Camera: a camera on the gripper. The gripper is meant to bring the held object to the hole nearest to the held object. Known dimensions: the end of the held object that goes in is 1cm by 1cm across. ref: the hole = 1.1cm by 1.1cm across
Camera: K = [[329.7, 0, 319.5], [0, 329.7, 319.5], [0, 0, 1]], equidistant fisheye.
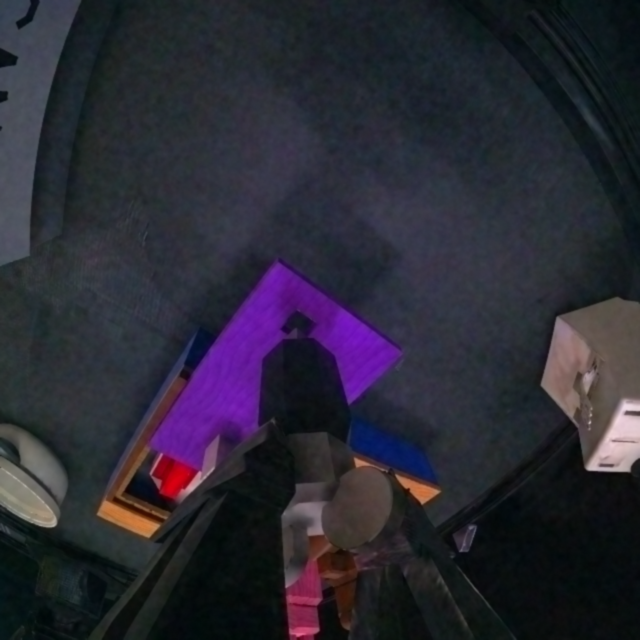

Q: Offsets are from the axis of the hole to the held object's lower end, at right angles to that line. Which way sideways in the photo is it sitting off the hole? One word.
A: left

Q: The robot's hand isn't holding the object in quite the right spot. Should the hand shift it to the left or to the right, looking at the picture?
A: It should shift it to the right.

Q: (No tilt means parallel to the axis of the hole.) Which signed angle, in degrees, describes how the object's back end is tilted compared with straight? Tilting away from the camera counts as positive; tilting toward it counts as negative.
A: -2°

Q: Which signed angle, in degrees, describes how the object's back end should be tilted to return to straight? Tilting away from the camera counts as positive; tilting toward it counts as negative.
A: +2°

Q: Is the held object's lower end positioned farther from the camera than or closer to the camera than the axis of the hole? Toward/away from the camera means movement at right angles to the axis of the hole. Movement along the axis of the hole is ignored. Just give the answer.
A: Farther

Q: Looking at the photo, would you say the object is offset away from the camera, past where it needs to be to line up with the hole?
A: Yes

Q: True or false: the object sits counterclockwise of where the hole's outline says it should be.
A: False.

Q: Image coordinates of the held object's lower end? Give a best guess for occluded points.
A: (296, 337)

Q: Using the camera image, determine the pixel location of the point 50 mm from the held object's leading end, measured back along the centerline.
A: (303, 416)

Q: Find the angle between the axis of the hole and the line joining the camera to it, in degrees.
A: 29°

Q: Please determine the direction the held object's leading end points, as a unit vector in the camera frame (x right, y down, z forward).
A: [-0.11, -0.43, 0.90]

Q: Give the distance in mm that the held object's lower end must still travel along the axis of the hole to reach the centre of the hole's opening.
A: 1 mm

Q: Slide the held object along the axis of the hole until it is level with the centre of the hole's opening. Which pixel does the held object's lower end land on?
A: (296, 336)
